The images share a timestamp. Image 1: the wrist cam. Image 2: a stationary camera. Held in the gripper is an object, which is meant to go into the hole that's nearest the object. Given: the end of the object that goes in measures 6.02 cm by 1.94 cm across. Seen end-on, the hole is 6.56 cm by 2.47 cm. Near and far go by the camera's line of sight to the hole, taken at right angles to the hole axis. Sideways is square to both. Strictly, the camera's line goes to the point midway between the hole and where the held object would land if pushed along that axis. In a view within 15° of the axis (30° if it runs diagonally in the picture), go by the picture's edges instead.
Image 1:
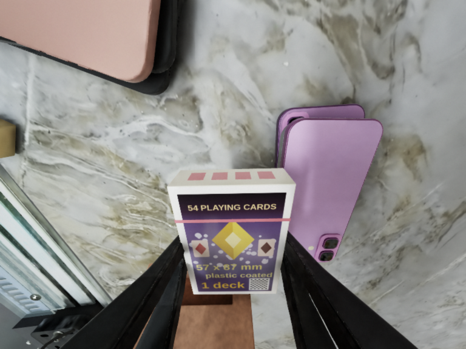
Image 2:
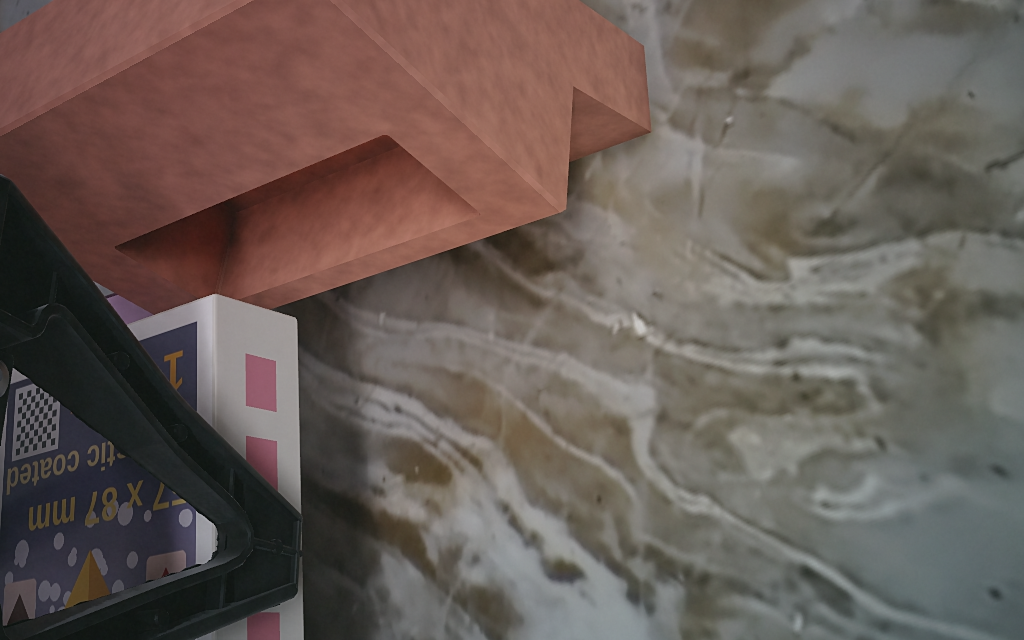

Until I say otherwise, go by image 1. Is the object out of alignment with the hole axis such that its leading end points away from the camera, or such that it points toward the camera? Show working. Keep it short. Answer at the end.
If it were straight, the object would be seen about 15° from end-on
It's seen about 29° from end-on
Its rear end leans 29 - 15 = 14° away from the camera, so its leading end points toward the camera
=> toward

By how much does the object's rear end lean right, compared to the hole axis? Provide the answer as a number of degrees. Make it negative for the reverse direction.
6

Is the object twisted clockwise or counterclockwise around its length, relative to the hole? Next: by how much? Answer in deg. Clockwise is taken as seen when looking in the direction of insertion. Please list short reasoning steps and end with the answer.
Across its leading end, its midline runs from (196, 280) to (273, 279)
Matched to the hole, that would run from (196, 281) to (273, 279)
So it's rolled about 1° clockwise
=> clockwise, 1°
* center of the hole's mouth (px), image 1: (193, 286)
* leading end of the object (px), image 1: (234, 280)
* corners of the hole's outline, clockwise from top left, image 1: (160, 270), (232, 268), (232, 304), (148, 306)
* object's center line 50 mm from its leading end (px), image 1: (233, 233)
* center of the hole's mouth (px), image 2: (289, 231)
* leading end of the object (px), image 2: (142, 343)
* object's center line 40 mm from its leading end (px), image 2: (137, 563)
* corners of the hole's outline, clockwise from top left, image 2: (112, 247), (386, 133), (482, 214), (214, 307)
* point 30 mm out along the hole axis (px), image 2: (259, 386)
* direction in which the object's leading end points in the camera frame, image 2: [-0.08, -0.95, 0.30]
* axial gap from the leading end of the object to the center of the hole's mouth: 13.5 mm
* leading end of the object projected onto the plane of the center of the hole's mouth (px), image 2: (158, 281)
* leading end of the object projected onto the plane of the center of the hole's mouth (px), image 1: (234, 285)
